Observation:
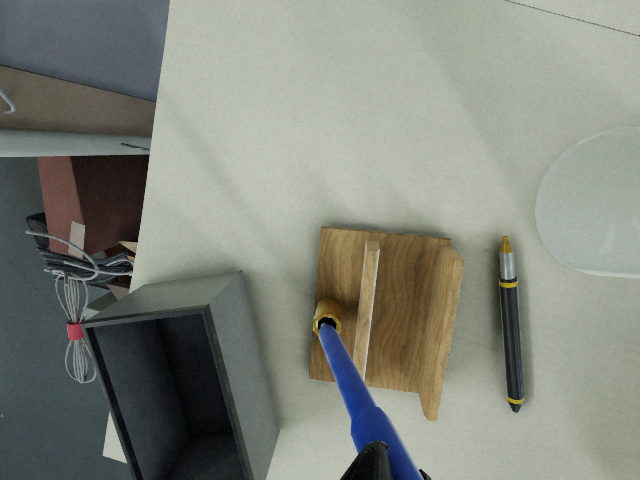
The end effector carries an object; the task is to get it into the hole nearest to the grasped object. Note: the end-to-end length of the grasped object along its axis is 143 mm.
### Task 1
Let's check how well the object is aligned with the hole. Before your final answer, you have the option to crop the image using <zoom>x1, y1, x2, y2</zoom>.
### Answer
<zoom>290, 280, 390, 380</zoom>
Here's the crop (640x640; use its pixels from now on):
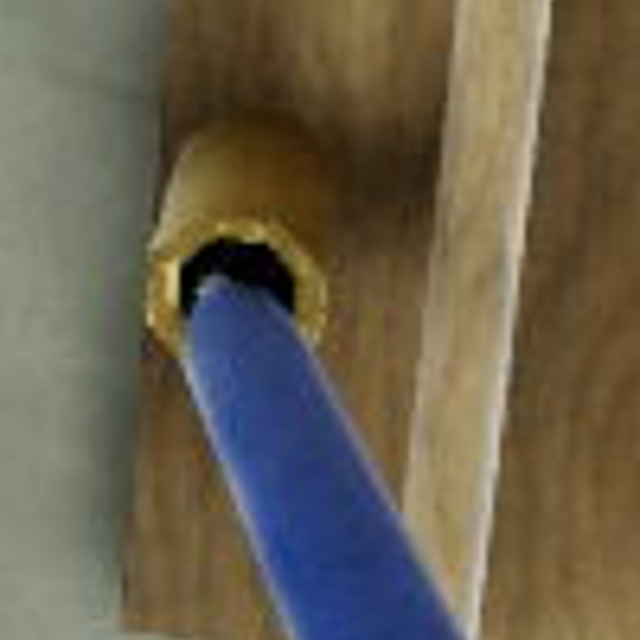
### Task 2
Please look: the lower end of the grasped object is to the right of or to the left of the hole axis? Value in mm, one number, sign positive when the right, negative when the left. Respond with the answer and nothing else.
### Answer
-2
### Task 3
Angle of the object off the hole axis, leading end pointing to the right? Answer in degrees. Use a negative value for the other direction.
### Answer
-14
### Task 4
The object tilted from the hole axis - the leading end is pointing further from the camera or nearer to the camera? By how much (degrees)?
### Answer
Further, 8°
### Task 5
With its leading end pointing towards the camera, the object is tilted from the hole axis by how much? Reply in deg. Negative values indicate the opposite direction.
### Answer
-8
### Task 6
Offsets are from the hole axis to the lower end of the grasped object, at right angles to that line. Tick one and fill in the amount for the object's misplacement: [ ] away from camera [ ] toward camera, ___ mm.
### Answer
Toward camera, 3 mm
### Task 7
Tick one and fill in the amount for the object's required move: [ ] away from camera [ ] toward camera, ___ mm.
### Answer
Away from camera, 3 mm
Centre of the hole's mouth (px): [235, 298]
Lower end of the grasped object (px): [213, 285]
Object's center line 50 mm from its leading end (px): [324, 526]
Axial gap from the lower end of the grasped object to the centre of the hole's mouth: 4 mm
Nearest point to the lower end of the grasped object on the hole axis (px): [232, 317]
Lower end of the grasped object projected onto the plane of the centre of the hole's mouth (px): [217, 267]
